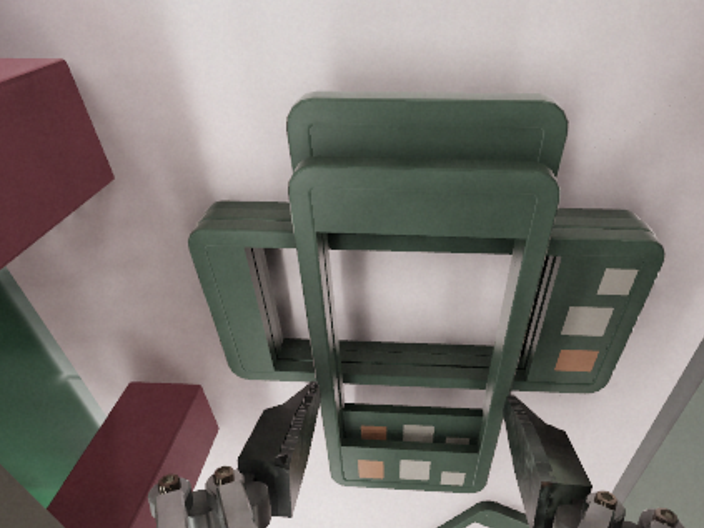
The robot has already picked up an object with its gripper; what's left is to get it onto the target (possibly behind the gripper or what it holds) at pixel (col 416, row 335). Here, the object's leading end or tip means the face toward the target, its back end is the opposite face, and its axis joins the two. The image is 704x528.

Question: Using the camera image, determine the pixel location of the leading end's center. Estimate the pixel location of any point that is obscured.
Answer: [413, 365]

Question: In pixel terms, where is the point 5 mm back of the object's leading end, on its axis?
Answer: [413, 374]

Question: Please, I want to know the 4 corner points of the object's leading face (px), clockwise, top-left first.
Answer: [288, 154], [562, 161], [483, 482], [333, 474]

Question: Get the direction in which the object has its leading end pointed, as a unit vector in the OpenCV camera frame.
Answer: [0.06, -0.64, 0.76]

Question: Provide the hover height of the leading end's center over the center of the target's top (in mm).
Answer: 1

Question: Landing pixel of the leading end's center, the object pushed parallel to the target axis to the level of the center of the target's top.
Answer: [413, 363]

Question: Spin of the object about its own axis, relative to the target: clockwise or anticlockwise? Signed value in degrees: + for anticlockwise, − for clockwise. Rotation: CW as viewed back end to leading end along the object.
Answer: 0

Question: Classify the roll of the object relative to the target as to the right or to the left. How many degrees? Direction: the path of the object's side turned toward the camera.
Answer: 0°

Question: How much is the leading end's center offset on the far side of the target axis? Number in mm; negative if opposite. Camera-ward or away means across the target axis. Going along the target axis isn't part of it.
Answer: 15

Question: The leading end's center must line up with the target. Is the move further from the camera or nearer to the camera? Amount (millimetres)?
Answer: 15 mm nearer

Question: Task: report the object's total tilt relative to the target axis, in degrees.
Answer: 1

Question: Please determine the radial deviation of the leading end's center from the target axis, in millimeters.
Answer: 15
